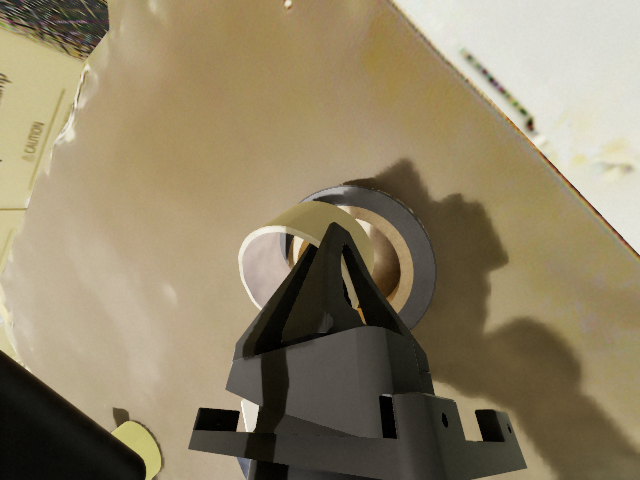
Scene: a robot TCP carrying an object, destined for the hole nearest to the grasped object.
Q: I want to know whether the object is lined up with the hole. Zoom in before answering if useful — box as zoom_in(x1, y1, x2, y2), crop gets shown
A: zoom_in(170, 100, 430, 360)
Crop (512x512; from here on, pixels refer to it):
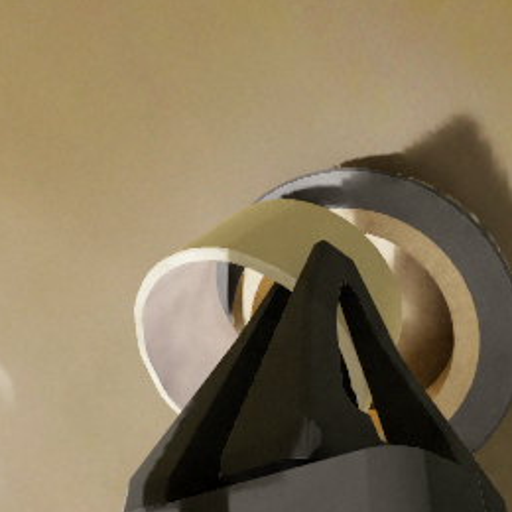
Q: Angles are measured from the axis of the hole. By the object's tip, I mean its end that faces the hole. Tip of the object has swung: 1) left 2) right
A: 2
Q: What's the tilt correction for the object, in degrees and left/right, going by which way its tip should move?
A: 5° left
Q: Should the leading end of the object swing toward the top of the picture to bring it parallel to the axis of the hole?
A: No
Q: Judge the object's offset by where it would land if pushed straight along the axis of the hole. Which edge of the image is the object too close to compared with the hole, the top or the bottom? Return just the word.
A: top
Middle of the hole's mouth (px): [344, 335]
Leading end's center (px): [297, 300]
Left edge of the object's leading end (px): [210, 288]
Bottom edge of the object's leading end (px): [309, 384]
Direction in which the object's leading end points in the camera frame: [0.41, -0.43, 0.80]
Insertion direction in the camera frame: [0.34, -0.16, 0.93]
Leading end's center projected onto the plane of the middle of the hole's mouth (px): [309, 293]
